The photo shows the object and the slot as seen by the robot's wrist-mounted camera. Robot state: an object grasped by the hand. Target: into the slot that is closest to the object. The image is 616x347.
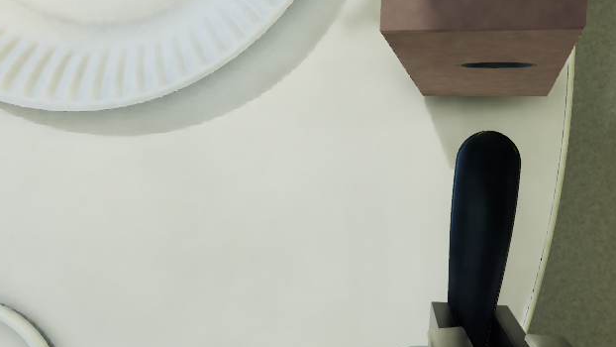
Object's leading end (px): x=490, y=130
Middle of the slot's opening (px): x=496, y=65
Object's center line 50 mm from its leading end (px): x=474, y=284
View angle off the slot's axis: 75°
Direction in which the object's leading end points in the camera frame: [0.06, -0.98, -0.21]
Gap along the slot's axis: 23 mm
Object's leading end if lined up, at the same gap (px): x=491, y=135
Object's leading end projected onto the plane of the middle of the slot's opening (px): x=495, y=55
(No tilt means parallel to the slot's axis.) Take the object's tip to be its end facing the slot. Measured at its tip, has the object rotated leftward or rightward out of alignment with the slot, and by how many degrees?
Rightward, 3°
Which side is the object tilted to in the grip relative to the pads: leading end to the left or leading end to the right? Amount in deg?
0°
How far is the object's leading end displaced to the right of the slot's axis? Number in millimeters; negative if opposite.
0
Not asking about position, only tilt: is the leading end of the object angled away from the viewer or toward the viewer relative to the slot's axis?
Toward
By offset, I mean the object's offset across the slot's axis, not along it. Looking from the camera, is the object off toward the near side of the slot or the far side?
Near side
